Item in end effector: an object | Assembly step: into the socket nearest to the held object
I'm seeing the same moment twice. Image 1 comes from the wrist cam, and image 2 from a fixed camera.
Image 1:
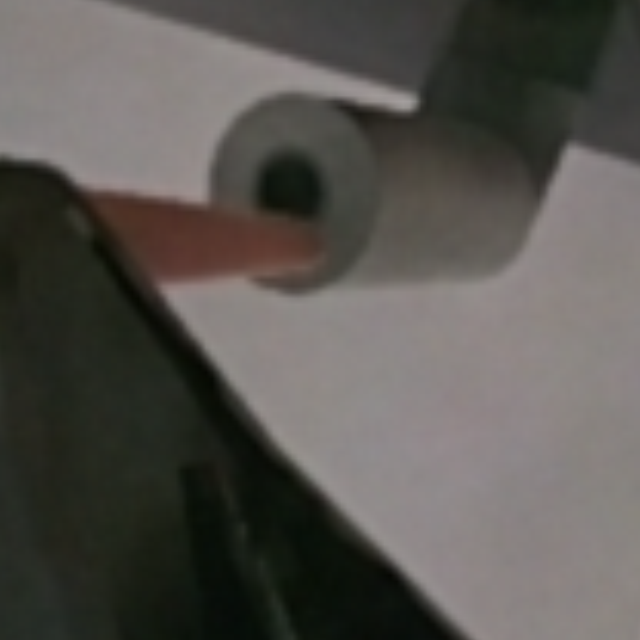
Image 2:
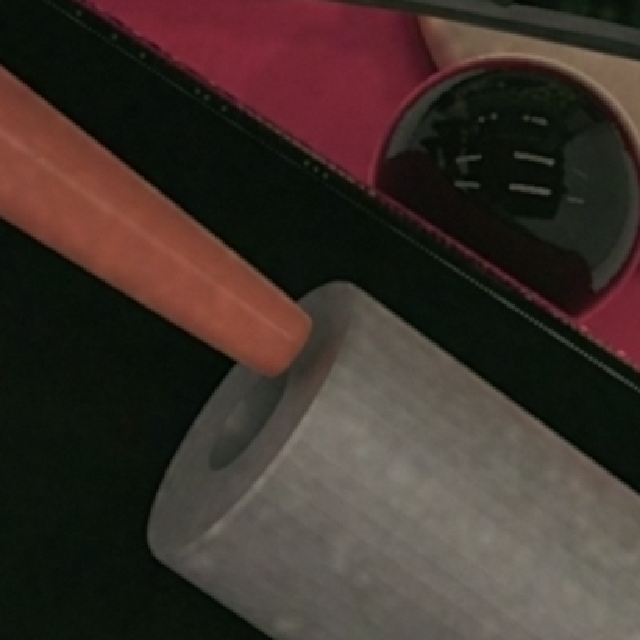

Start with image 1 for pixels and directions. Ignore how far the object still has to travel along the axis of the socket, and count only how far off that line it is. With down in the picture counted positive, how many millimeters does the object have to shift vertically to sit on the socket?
-7 mm

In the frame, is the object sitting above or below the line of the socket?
Below

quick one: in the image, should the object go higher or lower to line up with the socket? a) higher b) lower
a

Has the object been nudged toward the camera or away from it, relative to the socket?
Toward it

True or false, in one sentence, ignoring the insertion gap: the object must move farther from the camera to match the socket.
True, it must move farther from the camera.

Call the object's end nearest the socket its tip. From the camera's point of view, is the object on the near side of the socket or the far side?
The near side.
